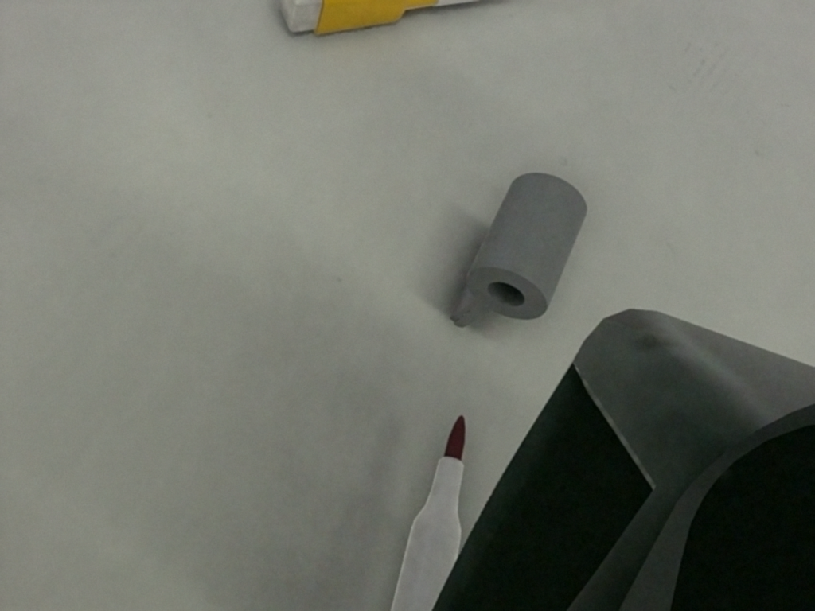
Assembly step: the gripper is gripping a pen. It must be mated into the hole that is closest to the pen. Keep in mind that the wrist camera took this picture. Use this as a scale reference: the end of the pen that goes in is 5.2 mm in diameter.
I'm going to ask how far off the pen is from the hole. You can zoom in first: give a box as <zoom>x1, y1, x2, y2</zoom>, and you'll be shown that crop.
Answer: <zoom>290, 250, 640, 600</zoom>
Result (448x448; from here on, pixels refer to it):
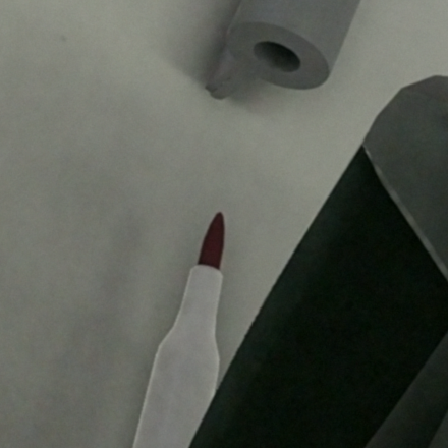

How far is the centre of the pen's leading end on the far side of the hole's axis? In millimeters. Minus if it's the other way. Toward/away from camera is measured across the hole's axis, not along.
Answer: 0

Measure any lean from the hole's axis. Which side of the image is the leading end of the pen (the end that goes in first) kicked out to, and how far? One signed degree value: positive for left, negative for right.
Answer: 10.6°
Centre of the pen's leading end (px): (220, 211)
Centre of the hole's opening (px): (276, 56)
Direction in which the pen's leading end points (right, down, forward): [0.24, -0.85, 0.46]
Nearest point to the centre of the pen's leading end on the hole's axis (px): (209, 207)
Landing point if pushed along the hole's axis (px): (287, 60)
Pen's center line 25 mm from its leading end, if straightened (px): (151, 369)
